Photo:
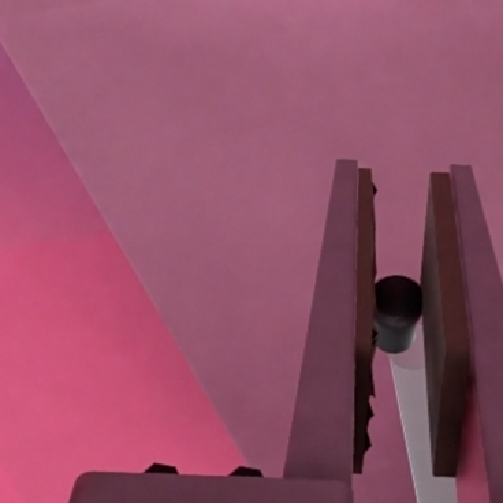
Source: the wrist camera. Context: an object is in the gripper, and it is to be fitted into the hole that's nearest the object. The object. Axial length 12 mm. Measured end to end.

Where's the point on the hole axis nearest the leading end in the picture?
[414, 334]
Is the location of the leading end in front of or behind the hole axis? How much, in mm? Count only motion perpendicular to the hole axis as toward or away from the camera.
0.9 mm behind
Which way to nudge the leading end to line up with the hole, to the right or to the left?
right
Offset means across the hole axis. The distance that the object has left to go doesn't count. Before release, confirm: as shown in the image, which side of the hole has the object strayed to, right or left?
Left
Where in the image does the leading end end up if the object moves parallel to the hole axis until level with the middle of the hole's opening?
[395, 347]
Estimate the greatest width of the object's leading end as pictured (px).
44
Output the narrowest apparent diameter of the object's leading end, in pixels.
38
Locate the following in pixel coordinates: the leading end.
[393, 334]
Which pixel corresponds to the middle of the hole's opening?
[416, 347]
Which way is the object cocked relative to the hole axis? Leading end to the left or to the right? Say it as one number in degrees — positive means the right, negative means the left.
-8
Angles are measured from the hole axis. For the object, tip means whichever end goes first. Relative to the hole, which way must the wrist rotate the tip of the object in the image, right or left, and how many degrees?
Right, 8 degrees
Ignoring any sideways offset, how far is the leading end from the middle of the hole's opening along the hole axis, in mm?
3.0 mm
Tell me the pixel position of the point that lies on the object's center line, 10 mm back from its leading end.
[396, 301]
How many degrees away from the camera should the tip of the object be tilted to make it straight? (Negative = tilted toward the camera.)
-13°
